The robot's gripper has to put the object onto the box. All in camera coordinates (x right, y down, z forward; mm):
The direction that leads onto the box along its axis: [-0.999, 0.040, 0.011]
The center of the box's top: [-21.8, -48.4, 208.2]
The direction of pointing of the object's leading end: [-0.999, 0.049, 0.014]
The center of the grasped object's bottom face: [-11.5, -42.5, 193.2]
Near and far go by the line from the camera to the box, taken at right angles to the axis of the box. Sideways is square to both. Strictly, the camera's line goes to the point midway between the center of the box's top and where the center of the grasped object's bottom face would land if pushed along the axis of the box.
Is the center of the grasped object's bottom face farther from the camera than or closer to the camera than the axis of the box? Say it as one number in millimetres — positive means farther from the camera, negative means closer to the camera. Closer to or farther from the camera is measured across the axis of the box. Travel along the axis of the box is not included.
-16

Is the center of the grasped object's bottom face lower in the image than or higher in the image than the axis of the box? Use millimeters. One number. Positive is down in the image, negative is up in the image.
3

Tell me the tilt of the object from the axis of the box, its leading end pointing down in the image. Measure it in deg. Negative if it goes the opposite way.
1
